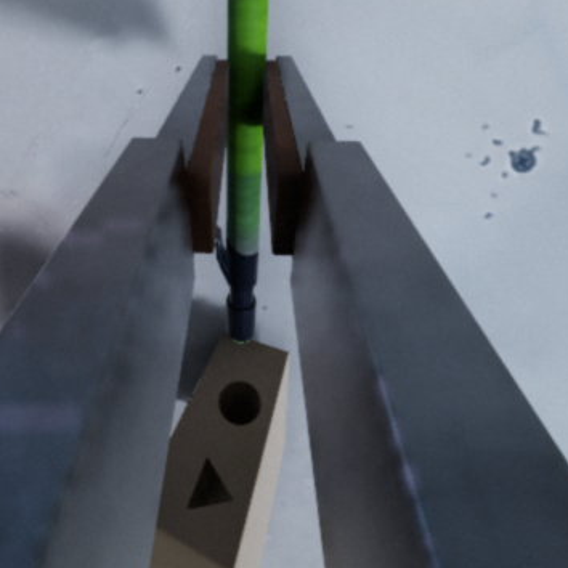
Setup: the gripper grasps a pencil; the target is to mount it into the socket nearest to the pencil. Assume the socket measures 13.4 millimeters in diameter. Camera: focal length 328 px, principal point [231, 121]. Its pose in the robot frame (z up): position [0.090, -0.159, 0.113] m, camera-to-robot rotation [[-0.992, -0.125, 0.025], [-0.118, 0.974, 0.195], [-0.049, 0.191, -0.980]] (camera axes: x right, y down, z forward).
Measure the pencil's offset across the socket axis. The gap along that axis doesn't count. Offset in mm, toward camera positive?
-5.7 mm
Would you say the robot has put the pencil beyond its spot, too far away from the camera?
Yes
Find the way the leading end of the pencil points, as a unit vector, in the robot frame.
[-0.10, 0.99, -0.10]
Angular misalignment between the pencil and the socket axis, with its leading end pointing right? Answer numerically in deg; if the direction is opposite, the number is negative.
0
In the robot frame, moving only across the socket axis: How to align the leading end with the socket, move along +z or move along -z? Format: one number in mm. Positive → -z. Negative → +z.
-5.7
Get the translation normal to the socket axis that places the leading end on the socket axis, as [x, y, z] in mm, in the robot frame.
[-0.1, 0.0, 5.7]
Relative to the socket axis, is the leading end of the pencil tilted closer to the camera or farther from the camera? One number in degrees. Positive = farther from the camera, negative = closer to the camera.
6
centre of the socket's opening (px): [239, 401]
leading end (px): [240, 330]
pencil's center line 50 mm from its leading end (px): [243, 191]
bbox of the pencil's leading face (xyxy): [226, 318, 255, 344]
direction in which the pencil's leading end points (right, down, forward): [-0.01, 0.96, 0.29]
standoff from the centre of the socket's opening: 20.9 mm
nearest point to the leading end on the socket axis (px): [240, 345]
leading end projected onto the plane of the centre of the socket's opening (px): [239, 384]
